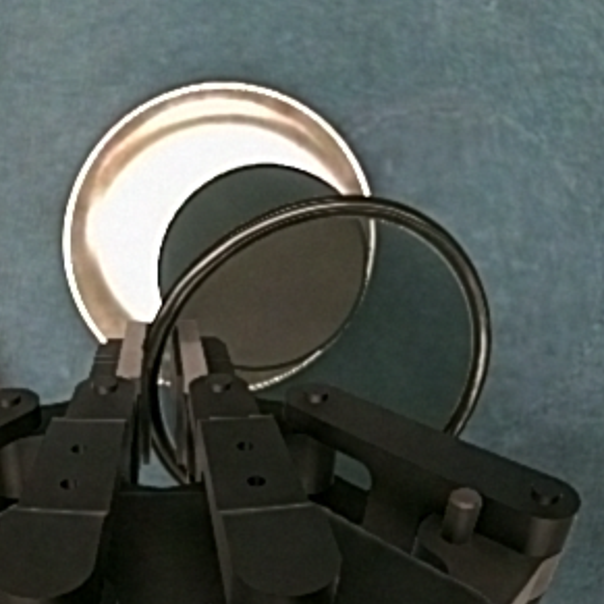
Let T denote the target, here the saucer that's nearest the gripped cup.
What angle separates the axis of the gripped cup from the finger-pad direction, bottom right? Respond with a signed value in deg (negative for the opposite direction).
-1
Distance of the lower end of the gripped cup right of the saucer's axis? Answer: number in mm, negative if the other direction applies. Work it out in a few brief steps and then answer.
Bottom at (263, 269), saucer at (214, 231)
Gap along the axis ≈ 22.3 mm
Pushed straight in, it lands at (267, 274)
Its miss has a component of 51.7 px right
Scale that way ≈ 2.3 px/mm
Offset = 51.7 / 2.3 = 22.5 mm
Answer: 22.5
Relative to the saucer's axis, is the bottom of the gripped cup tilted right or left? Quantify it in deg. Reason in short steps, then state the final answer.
Bottom at (263, 269)
50 mm back along its center line: (293, 316)
If it were straight, that would be at (251, 253)
The difference has a component of 38.8 px right
At about 3.21 px/mm, that's 38.8 / 3.21 = 12.1 mm
Its top leans asin(12.1 / 50) = 14° that way, so its bottom points left
Answer: Left, 14°
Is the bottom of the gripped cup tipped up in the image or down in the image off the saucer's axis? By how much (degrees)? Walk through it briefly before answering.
Bottom at (263, 269)
50 mm back along its center line: (293, 316)
If it were straight, that would be at (251, 253)
The difference has a component of 63.2 px down in the image
At about 3.23 px/mm, that's 63.2 / 3.23 = 19.6 mm
Its top leans asin(19.6 / 50) = 23° that way, so its bottom points up in the image
Answer: Up, 23°
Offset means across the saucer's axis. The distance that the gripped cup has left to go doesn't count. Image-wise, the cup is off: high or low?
Low
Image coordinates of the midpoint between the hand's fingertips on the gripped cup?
(162, 364)
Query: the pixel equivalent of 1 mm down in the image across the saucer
2.3
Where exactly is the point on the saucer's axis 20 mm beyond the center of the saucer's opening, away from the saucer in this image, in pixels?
(207, 223)
